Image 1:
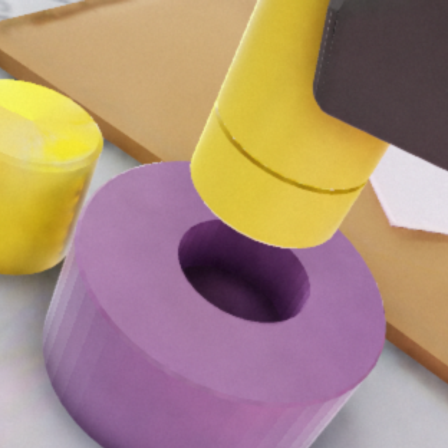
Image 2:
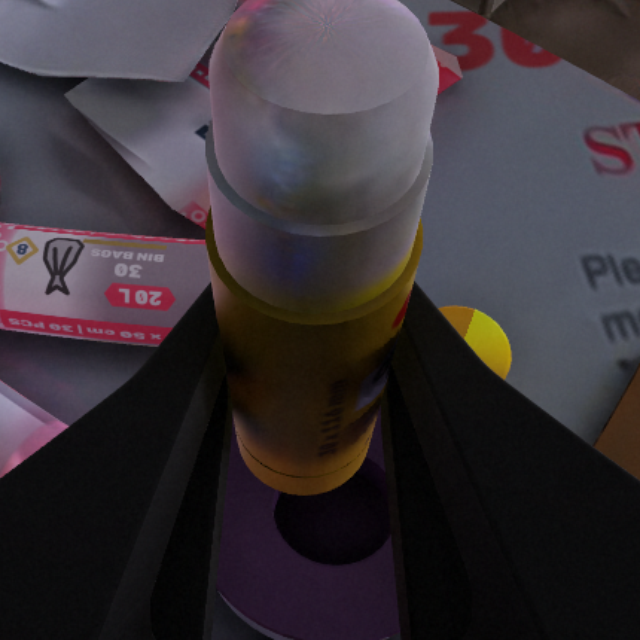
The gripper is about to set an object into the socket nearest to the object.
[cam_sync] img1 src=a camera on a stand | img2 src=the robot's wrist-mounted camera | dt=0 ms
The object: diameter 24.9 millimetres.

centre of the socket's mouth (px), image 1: (246, 268)
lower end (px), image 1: (266, 194)
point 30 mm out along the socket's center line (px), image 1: (313, 149)
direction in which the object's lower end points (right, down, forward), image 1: [-0.48, 0.64, 0.60]
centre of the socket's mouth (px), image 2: (335, 505)
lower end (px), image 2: (303, 434)
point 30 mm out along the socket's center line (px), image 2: (346, 467)
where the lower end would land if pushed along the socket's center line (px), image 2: (300, 470)
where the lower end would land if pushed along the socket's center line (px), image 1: (212, 293)

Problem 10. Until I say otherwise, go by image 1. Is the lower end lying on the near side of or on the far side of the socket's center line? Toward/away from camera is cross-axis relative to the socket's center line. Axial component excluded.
near side

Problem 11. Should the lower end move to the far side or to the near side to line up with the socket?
far side

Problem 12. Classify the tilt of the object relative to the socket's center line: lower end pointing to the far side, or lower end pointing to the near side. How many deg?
far side, 1°

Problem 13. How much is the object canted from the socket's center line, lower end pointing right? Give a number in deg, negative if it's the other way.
0

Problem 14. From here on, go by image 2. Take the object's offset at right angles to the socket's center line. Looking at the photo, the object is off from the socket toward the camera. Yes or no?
No

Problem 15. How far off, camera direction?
6.8 mm too far from the camera.
